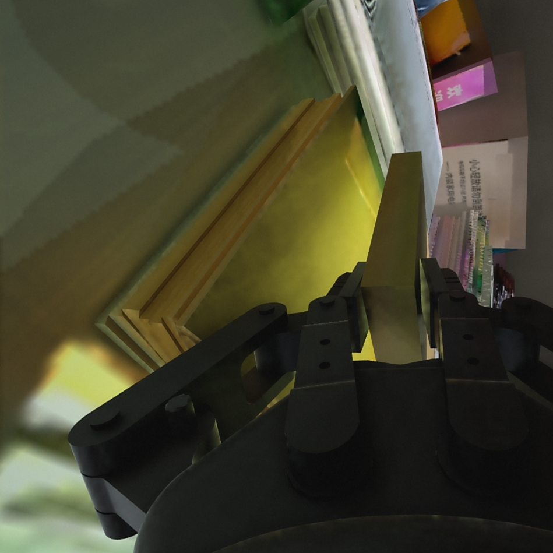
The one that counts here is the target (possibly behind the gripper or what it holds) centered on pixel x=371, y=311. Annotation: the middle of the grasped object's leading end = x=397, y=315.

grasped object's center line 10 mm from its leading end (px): x=414, y=315
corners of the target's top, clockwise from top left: x=356, y=72, x=421, y=306, x=384, y=504, x=184, y=328
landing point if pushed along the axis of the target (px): x=365, y=312
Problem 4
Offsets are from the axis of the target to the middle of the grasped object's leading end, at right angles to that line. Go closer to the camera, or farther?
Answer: Farther.
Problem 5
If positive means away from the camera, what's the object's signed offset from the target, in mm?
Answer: -11 mm
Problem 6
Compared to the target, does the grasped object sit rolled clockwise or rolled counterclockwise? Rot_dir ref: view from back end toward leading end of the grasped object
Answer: clockwise
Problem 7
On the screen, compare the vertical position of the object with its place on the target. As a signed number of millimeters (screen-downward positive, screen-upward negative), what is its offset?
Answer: +1 mm
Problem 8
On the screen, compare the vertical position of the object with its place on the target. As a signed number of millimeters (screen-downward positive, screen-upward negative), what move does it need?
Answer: -1 mm
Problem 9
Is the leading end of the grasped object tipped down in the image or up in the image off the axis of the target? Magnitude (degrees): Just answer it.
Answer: down, 5 deg
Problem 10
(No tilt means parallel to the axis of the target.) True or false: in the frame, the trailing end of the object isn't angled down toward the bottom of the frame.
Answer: True
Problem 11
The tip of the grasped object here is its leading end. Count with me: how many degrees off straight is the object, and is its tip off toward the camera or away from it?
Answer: 9 degrees, toward the camera.
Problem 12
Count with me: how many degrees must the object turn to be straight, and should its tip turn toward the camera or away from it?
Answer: 9 degrees, away from the camera.
